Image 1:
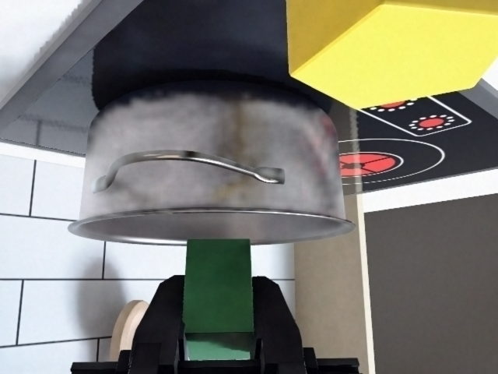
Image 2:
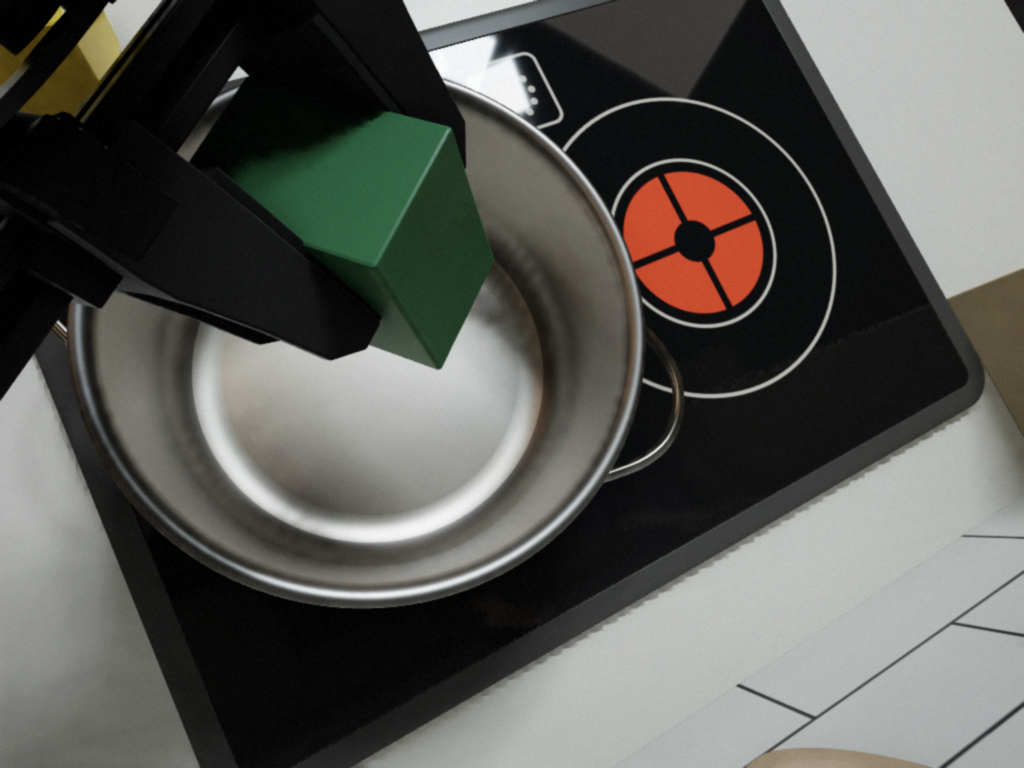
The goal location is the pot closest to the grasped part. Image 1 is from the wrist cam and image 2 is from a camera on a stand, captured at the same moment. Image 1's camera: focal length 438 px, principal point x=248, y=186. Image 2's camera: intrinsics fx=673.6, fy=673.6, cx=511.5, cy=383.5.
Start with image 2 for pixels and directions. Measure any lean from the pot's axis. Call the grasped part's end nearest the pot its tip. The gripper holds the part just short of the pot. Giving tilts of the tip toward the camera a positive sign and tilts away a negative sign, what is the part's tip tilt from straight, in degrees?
+8°
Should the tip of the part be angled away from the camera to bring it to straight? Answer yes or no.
yes
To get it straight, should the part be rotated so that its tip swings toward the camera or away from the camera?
Away from the camera
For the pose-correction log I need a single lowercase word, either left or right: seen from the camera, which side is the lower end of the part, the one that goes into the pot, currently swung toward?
right
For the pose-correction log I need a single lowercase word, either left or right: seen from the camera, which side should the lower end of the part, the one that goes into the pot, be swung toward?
left
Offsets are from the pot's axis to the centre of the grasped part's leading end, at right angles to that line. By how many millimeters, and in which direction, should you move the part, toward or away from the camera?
2.0 mm toward the camera
